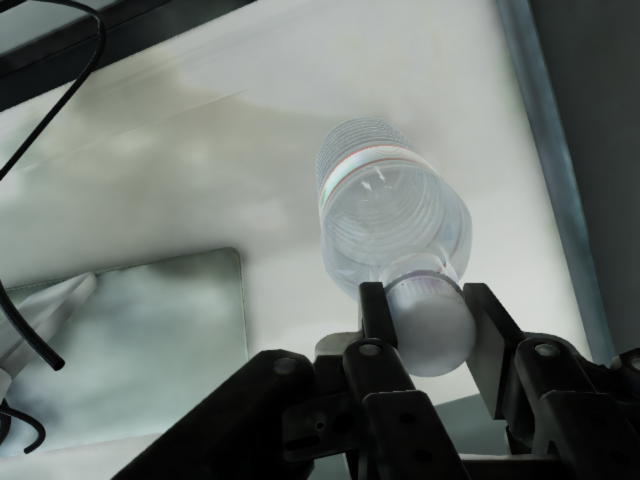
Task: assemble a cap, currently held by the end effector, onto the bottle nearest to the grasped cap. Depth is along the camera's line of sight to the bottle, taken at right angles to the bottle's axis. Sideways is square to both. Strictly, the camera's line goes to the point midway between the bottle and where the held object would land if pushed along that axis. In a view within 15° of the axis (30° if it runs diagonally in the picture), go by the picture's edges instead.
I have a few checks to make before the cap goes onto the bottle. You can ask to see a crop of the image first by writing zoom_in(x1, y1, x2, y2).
zoom_in(320, 190, 500, 370)
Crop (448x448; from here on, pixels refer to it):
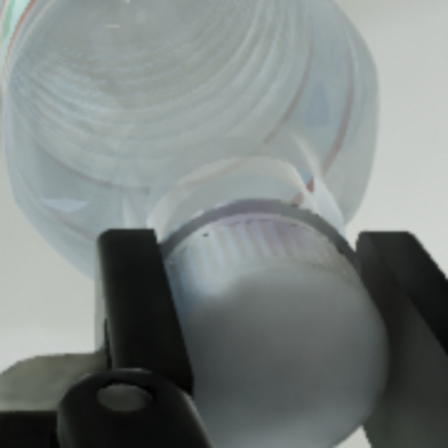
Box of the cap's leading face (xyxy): [134, 196, 364, 404]
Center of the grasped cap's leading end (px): (249, 303)
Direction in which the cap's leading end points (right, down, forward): [-0.01, -0.32, 0.95]
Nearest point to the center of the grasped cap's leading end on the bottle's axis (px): (267, 308)
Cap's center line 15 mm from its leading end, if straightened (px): (275, 367)
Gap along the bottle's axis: 16 mm
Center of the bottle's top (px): (243, 252)
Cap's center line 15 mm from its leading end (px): (273, 363)

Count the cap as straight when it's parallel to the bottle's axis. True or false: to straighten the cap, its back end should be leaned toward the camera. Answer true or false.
false

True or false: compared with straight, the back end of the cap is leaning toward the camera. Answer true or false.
true
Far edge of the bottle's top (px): (272, 321)
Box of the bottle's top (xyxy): [158, 173, 328, 327]

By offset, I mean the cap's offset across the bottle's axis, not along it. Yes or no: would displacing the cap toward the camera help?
No

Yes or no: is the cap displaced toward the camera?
Yes
